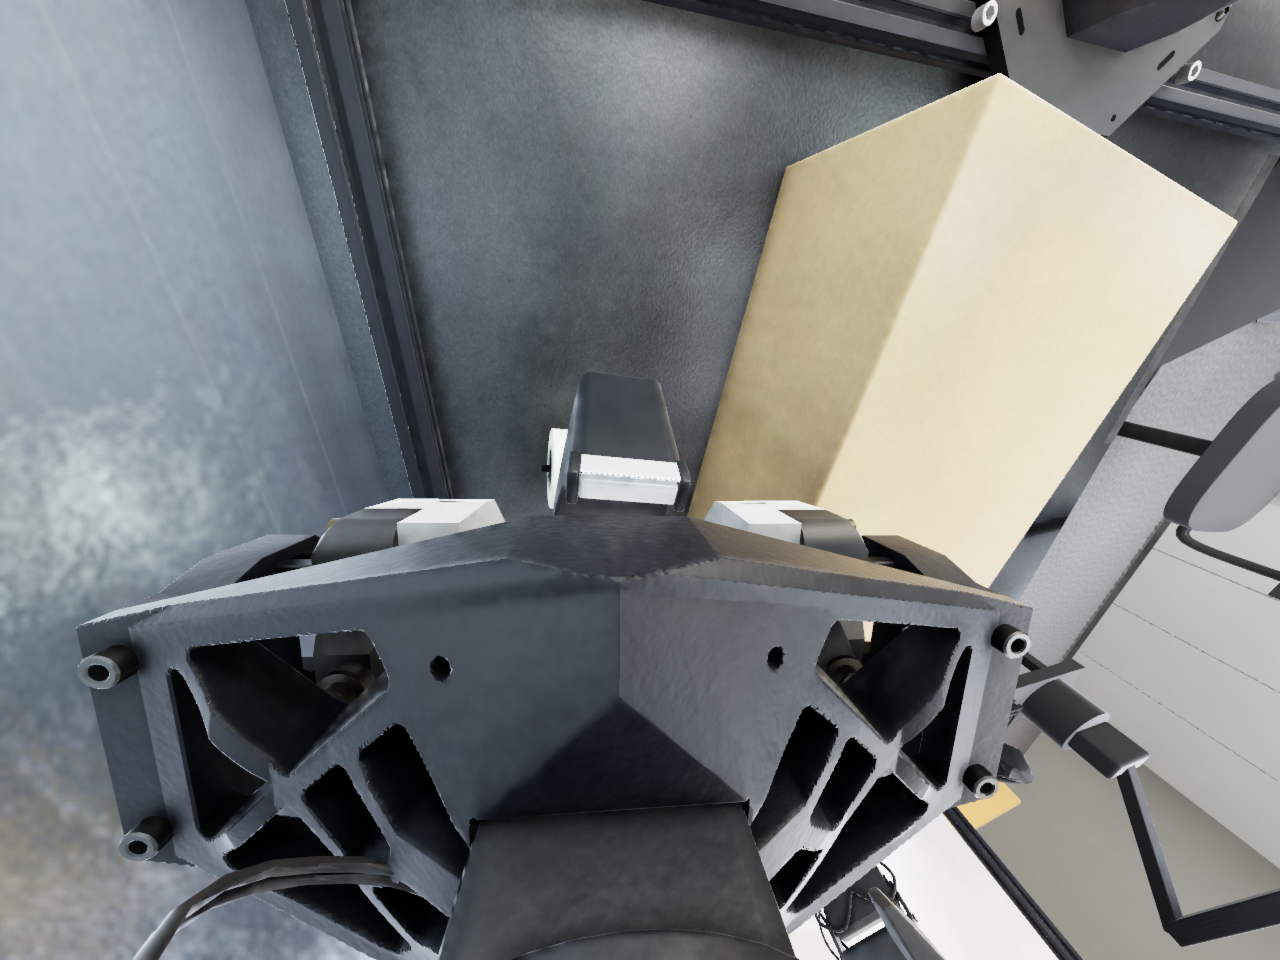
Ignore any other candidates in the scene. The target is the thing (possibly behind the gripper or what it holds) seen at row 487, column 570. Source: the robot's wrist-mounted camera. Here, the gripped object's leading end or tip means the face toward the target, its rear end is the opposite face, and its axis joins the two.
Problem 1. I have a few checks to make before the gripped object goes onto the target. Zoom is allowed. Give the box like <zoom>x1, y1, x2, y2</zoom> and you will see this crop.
<zoom>340, 300, 790, 750</zoom>
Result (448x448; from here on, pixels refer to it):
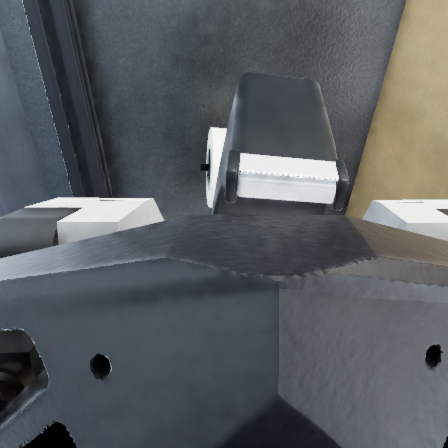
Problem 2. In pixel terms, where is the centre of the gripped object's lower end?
(261, 218)
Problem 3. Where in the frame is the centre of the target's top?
(229, 186)
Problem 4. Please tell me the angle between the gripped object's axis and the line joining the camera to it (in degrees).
42
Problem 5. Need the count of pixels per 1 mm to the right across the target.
1.7
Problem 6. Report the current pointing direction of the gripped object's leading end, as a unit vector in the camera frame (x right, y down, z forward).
[-0.08, -0.60, 0.80]
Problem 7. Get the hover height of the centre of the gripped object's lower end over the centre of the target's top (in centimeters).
3.81
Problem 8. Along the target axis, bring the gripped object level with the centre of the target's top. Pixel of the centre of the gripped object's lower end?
(249, 184)
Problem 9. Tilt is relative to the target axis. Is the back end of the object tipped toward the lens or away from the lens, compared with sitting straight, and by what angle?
Away from the lens, 8°
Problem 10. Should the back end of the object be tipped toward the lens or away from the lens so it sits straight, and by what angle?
Toward the lens, 8°
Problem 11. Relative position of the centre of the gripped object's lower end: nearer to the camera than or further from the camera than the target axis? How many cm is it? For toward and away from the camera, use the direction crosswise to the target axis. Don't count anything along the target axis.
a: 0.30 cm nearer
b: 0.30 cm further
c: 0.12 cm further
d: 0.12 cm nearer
b
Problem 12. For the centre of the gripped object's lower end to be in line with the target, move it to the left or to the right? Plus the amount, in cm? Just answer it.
1.14 cm left
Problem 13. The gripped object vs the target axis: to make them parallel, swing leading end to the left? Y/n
Yes
